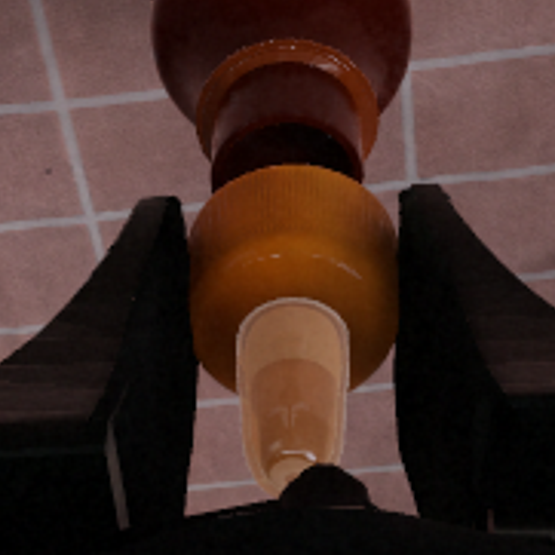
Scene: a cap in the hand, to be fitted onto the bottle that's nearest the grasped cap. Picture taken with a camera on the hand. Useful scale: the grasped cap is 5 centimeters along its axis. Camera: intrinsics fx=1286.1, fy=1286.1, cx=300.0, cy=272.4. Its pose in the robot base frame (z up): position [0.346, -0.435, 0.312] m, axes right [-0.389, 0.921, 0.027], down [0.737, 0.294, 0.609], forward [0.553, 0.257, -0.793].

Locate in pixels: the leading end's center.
(292, 254)
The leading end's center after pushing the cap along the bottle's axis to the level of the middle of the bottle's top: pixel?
(290, 195)
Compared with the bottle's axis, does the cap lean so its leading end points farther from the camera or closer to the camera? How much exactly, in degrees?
2.6 degrees farther
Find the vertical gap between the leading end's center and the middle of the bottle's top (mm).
15.9
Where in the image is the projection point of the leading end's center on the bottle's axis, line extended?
(289, 239)
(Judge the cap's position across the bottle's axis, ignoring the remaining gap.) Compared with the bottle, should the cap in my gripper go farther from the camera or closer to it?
It should go closer to the camera.
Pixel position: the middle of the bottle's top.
(287, 181)
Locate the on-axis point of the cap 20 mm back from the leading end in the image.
(295, 334)
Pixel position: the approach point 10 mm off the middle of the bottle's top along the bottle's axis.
(288, 216)
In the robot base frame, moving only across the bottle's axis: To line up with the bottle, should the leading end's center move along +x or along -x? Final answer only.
-x
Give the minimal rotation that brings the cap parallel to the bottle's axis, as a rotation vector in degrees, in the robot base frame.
[-1, 2, 0]
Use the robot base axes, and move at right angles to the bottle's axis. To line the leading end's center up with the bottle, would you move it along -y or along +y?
-y
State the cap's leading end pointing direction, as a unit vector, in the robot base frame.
[0.04, 0.02, -1.00]
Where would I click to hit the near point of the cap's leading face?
(289, 162)
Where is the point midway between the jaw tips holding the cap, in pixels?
(292, 256)
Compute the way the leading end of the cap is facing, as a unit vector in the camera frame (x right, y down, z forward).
[-0.03, -0.57, 0.82]
